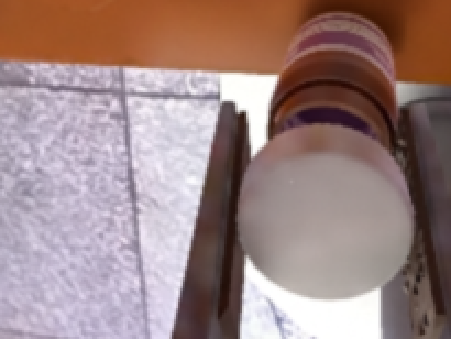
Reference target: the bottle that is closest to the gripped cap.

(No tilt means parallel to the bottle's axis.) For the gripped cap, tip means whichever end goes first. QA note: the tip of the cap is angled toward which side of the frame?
Left
